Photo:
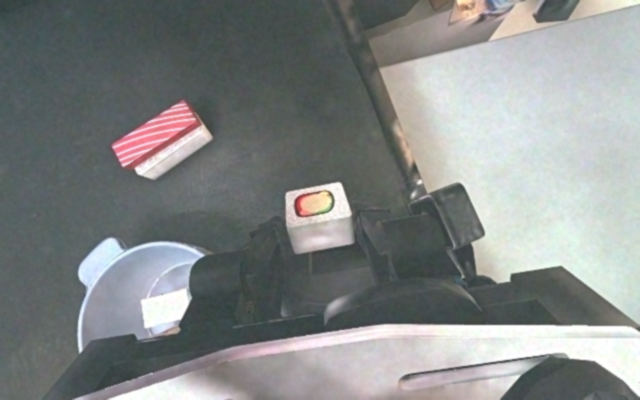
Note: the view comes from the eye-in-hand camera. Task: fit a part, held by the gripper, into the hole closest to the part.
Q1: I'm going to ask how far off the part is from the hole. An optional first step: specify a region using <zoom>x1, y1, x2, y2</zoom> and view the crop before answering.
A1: <zoom>230, 160, 400, 330</zoom>
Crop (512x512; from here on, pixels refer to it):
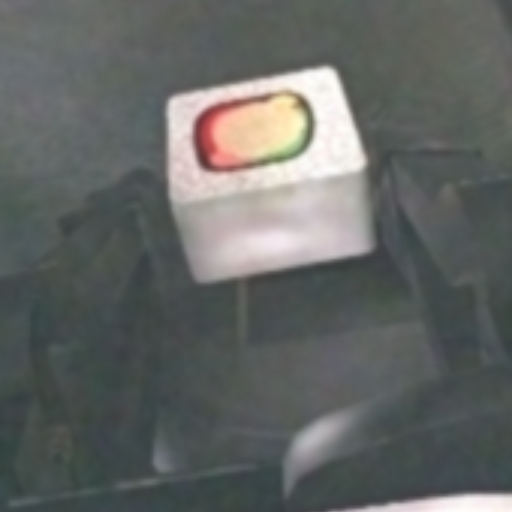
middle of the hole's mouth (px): (333, 275)
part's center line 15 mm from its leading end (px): (264, 154)
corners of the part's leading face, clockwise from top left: (188, 171), (347, 141), (379, 252), (191, 287)
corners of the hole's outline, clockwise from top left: (238, 243), (412, 214), (452, 315), (235, 349)
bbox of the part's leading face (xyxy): [188, 141, 379, 287]
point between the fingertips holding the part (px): (266, 158)
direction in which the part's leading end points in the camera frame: [0.16, 0.81, 0.57]
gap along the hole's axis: 16 mm
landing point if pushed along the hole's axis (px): (287, 270)
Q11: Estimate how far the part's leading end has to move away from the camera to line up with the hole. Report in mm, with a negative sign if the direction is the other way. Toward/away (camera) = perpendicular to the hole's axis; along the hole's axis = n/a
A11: -5
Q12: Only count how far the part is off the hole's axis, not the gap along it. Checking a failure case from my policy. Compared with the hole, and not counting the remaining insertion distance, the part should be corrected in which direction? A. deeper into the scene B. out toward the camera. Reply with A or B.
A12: B
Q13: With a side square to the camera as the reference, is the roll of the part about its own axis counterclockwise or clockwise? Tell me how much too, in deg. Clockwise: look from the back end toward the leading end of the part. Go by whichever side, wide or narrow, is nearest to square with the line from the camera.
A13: 2° clockwise
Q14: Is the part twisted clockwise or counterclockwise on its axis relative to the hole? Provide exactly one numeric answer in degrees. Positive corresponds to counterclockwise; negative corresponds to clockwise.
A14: 2
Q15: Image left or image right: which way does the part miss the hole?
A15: Image left
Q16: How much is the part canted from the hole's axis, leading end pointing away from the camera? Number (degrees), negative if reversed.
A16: 14
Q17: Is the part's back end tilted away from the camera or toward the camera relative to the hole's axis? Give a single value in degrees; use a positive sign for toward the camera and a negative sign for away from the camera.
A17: 14
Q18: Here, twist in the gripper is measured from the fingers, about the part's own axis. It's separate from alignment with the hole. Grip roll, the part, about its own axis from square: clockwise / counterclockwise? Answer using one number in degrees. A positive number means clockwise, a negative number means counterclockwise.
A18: -3
